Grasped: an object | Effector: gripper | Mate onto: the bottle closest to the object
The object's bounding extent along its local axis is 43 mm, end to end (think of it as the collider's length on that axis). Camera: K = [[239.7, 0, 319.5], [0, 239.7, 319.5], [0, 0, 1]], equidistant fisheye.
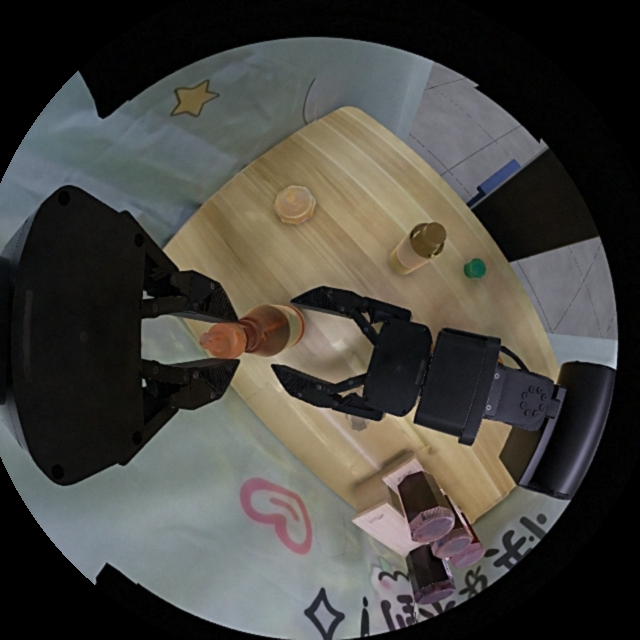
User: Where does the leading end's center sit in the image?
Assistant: [229, 340]
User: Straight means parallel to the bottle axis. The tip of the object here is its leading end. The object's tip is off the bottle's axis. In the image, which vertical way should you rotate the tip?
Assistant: Up
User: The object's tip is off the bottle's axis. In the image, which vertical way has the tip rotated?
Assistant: Down
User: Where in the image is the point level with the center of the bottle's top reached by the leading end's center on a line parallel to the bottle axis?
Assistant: [232, 339]
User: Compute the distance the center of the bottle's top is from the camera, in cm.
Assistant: 21.4 cm
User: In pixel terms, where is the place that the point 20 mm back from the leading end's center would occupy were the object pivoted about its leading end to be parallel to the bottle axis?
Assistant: [219, 343]
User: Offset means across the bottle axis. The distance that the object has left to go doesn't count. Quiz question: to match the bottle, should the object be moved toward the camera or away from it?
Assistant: Toward it
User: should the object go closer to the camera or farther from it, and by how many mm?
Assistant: closer to the camera, 3.9 mm
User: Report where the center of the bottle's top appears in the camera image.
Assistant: [236, 339]
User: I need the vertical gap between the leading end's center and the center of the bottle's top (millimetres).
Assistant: 4.9 mm
